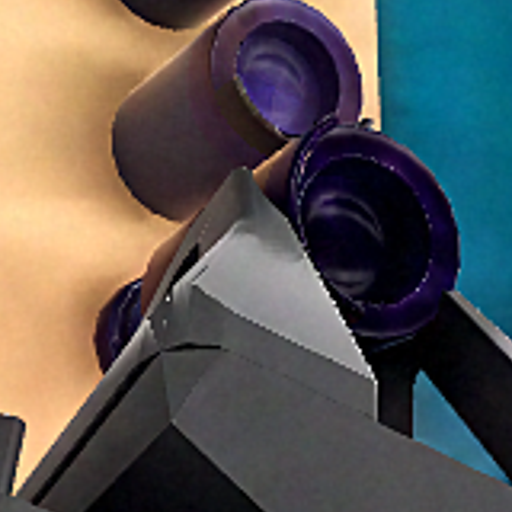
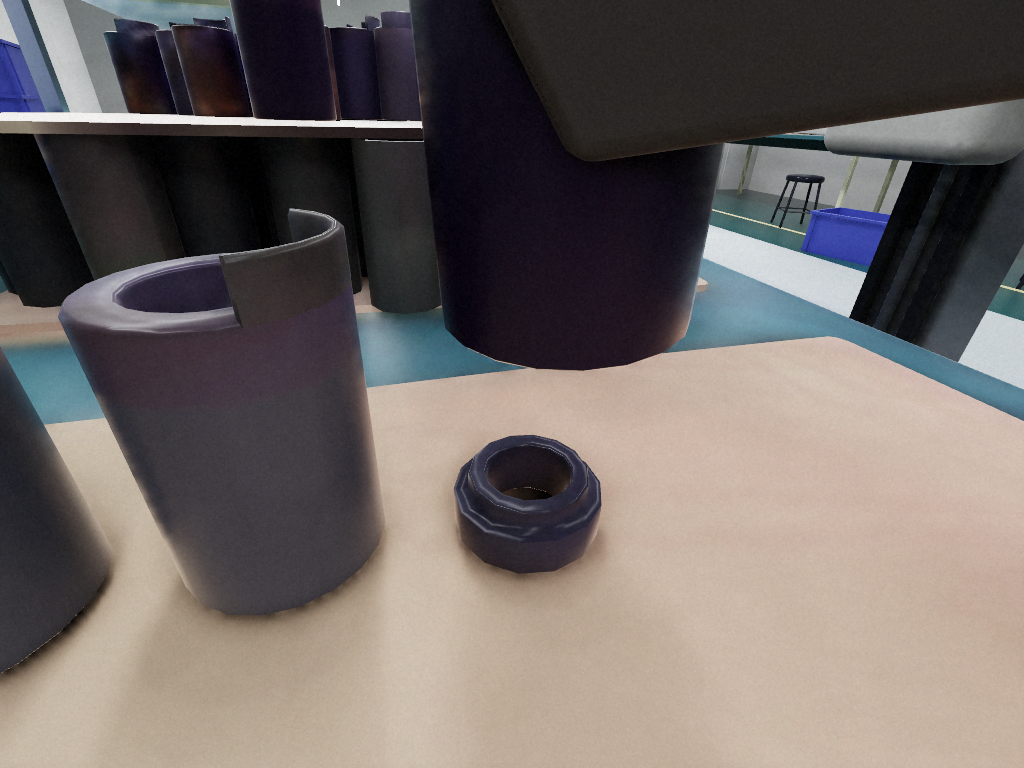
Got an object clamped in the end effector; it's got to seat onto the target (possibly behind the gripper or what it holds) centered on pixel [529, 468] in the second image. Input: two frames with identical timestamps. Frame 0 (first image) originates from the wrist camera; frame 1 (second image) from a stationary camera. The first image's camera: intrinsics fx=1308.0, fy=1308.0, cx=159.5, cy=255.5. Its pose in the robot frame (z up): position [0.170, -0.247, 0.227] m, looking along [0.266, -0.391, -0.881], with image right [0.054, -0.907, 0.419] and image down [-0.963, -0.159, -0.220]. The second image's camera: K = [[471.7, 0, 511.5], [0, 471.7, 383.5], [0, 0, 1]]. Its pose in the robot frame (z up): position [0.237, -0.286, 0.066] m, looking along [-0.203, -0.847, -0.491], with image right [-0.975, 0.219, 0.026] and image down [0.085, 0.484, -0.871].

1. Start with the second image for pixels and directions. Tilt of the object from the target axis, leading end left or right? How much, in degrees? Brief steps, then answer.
Leading end at [563, 313]
10 mm back along its center line: [566, 233]
If it were straight, that would be at [569, 232]
The difference has a component of 3.6 px left
At about 8.62 px/mm, that's 3.6 / 8.62 = 0.4 mm
Its back end leans asin(0.4 / 10) = 2° that way, so its leading end points right
Answer: Right, 2 degrees
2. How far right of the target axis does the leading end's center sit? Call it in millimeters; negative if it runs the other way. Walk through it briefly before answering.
Leading end at [563, 313], target at [529, 468]
Gap along the axis ≈ 29.4 mm
Pushed straight on, it lands at [548, 488]
Its miss has a component of 20.4 px right
Scale that way ≈ 6.17 px/mm
Offset = 20.4 / 6.17 = 3.3 mm
Answer: 3.3
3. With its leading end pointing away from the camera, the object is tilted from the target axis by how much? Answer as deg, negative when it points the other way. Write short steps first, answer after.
If it were straight, the object would be seen about 69° from end-on
It's seen about 66° from end-on
Its back end leans 69 - 66 = 3° towards the camera, so its leading end points away from the camera
Answer: 3
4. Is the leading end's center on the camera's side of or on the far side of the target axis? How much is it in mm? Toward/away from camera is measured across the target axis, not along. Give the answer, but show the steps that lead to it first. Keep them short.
The second image: leading end at [563, 313], target at [529, 468]
The first image: leading end at [226, 309], target at [178, 333]
Let g be the gap along the axis, d the offset away from the second image's camera, and s the offset to the right in the second image
s ≈ 3.3 mm
In the second image it looks 19.8 mm out along the axis: 0.77 g + 0.64 d - 0.02 s = 19.8
In the first image it looks -0.8 mm across the axis (down is positive): 0.71 d + 0.71 s = -0.8
Solving: g = 29.5 mm, d = -4.4 mm
Answer: Camera's side, 4.4 mm
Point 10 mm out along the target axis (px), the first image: [202, 324]
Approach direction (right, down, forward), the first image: [-0.42, 0.22, 0.88]
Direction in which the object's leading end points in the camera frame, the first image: [-0.38, 0.28, 0.88]
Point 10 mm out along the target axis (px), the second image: [532, 418]
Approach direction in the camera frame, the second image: [-0.03, 0.87, 0.49]
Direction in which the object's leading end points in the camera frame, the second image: [0.02, 0.84, 0.53]
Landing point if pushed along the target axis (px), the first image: [151, 339]
